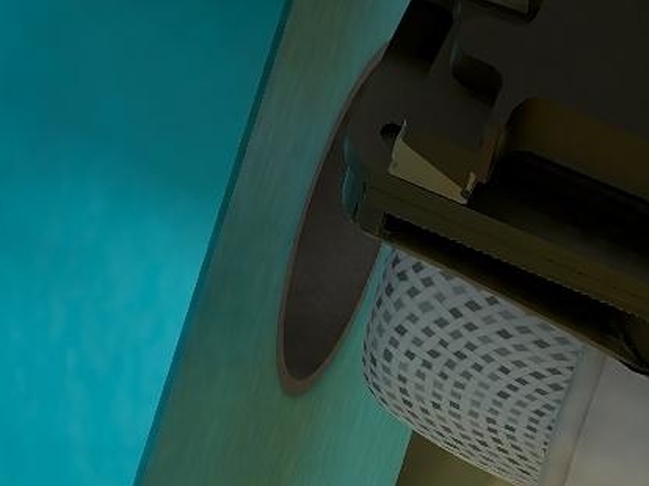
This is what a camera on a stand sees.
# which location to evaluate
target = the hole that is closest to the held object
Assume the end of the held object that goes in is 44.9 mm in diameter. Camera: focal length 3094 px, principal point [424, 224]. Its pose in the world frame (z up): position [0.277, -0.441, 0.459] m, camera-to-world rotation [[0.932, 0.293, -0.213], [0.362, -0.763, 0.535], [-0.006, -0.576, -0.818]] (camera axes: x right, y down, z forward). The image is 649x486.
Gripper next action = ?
Swing the held object's tail end 3° up in the image and 5° towards the camera, pivoting on its leading end. Move the held object 3.9 mm up in the image and 3.6 mm away from the camera. Then guide it straight in.

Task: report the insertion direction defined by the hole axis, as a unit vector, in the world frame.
[-1.00, 0.00, 0.00]

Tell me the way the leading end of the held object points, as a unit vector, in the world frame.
[-0.99, 0.00, 0.10]

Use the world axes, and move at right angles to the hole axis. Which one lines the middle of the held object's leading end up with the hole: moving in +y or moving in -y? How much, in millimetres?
5.2 mm +y
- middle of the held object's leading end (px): [392, 260]
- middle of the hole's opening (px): [349, 217]
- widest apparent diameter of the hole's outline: 343 px
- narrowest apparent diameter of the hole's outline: 81 px
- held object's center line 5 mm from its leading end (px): [426, 273]
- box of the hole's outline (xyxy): [283, 53, 411, 380]
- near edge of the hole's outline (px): [309, 203]
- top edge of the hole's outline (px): [401, 53]
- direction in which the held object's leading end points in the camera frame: [-0.93, -0.35, 0.13]
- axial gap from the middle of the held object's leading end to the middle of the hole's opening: 8.5 mm
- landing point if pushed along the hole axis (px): [335, 242]
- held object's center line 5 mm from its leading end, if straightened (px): [426, 271]
